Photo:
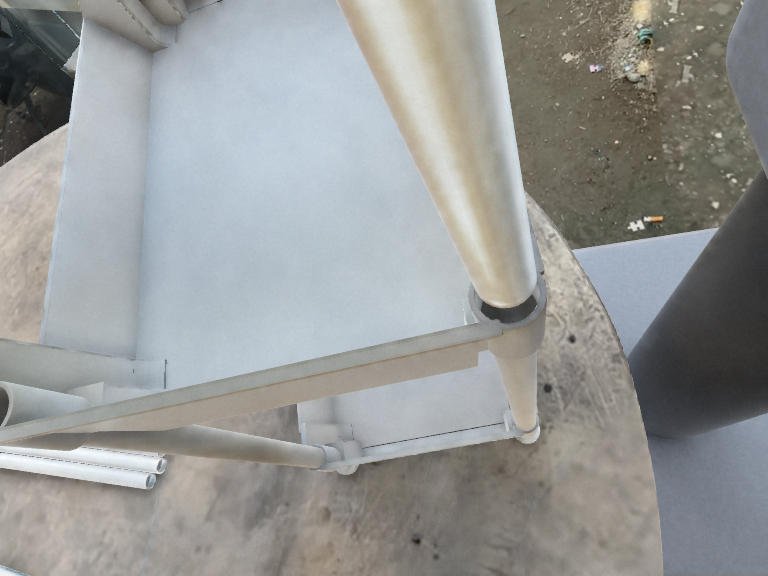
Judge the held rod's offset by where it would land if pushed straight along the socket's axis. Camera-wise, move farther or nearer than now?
Nearer

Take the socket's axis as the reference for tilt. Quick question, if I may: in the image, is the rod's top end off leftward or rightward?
It is off 3° leftward.
